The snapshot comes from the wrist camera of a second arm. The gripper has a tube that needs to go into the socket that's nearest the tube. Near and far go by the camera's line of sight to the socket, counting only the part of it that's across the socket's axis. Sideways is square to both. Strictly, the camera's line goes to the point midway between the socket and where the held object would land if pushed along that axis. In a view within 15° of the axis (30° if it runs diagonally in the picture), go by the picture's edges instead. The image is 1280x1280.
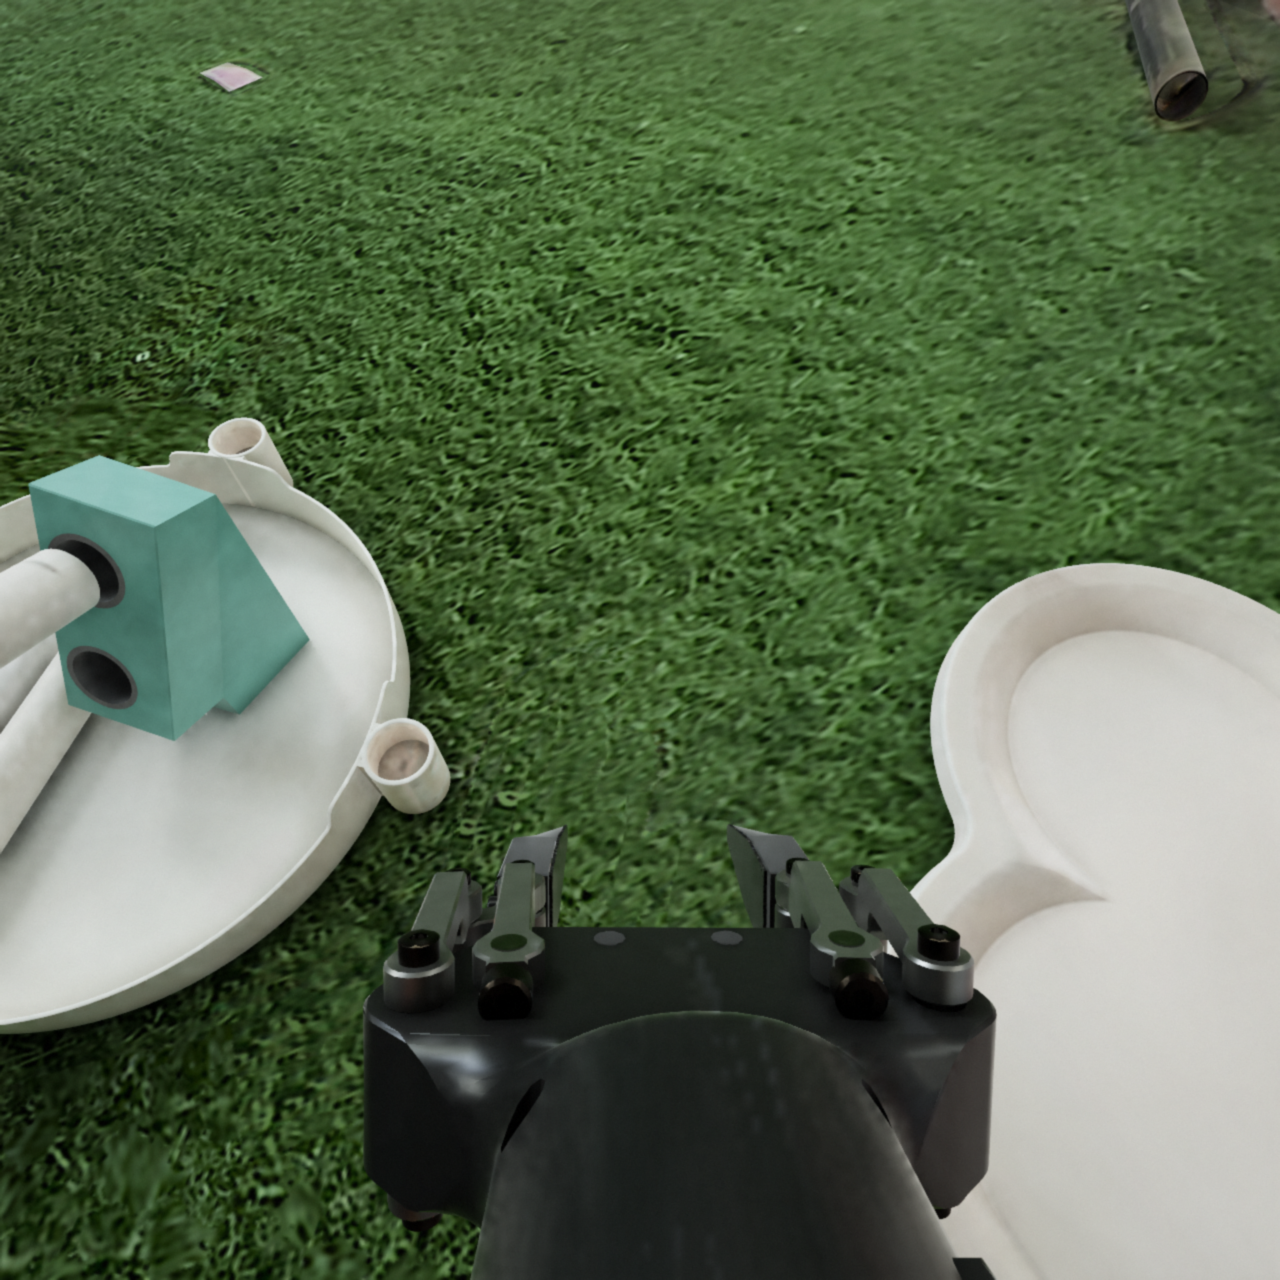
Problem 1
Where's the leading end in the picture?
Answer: [67, 579]

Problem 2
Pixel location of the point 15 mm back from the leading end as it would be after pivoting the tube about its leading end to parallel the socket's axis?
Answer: [37, 595]

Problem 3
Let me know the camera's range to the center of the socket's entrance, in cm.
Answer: 42.1 cm

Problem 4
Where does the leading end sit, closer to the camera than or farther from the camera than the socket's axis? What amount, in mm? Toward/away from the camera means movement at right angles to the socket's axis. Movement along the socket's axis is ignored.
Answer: 1.9 mm farther

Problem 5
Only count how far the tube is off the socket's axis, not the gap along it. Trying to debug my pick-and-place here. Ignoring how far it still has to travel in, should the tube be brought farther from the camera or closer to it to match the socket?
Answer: Closer

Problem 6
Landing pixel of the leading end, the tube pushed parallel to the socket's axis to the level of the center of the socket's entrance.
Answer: [82, 571]

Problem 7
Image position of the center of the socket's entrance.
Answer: [86, 571]

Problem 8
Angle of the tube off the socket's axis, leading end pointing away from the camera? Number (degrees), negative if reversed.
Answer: 3

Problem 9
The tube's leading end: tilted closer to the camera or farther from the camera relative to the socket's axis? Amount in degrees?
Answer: 3° farther

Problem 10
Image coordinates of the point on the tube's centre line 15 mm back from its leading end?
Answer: [39, 596]

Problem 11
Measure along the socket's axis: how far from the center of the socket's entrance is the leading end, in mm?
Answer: 8.2 mm

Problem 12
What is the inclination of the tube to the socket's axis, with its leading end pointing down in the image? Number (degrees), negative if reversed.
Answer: -2

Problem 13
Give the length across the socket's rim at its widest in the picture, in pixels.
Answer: 77

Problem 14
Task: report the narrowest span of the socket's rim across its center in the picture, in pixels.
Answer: 46

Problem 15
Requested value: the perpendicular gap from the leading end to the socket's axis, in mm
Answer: 2.2
